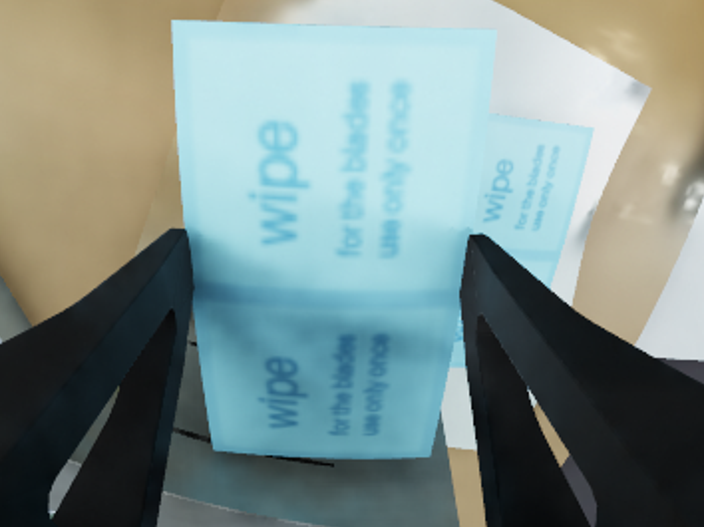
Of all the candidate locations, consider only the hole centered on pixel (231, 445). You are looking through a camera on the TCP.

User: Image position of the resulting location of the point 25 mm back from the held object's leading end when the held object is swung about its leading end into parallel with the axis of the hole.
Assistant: (355, 397)

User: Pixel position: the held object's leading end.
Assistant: (321, 457)

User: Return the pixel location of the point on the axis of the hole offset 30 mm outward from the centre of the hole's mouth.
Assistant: (259, 374)

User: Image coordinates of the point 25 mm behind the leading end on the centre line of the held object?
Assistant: (323, 393)

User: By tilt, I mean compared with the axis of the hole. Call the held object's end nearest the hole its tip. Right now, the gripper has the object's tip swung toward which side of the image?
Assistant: Right

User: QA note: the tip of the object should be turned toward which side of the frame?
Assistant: Left

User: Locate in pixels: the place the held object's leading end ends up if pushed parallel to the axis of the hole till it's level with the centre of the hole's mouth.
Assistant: (312, 472)

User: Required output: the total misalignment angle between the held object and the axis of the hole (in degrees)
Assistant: 16
